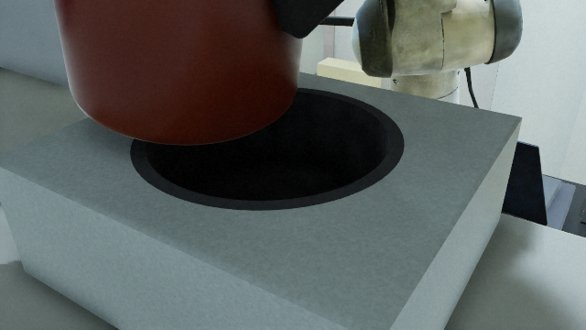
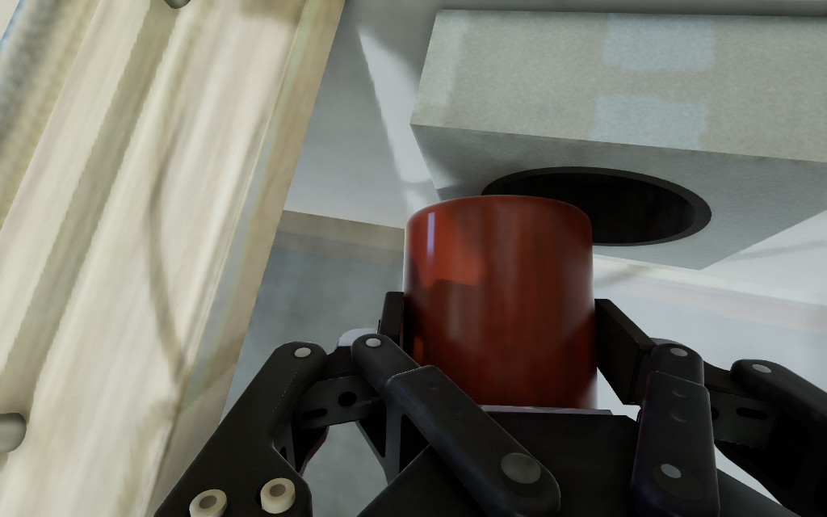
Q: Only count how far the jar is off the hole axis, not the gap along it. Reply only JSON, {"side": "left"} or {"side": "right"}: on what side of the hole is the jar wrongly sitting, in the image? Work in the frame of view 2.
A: {"side": "left"}
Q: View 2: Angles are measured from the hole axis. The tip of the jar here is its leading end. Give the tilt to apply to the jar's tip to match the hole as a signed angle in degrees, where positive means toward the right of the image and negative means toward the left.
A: +10°
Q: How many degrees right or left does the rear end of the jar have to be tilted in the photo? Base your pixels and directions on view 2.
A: 10° left.
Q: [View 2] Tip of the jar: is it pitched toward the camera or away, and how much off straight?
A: Toward, 4°
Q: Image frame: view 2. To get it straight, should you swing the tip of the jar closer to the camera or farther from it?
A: farther
